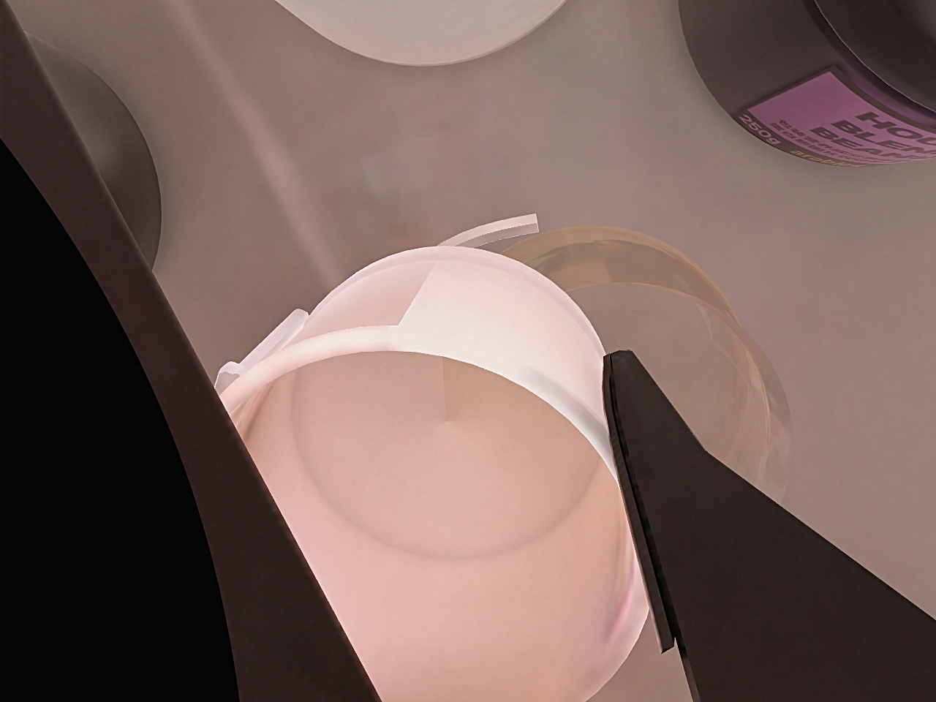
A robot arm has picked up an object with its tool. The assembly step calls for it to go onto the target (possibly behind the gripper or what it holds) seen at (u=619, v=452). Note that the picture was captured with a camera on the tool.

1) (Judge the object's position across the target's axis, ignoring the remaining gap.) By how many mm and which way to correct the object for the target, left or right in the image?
32 mm right
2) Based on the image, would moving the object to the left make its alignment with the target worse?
Yes
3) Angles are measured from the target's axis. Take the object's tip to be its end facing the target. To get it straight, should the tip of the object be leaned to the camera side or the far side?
Lean it 10° to the far side.
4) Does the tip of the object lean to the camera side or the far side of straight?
It leans to the camera side, by 10°.
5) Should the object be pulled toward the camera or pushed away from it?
pushed
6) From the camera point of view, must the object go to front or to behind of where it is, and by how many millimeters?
To behind, 18 mm
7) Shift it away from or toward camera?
Away
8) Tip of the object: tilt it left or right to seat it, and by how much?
Left by 4°
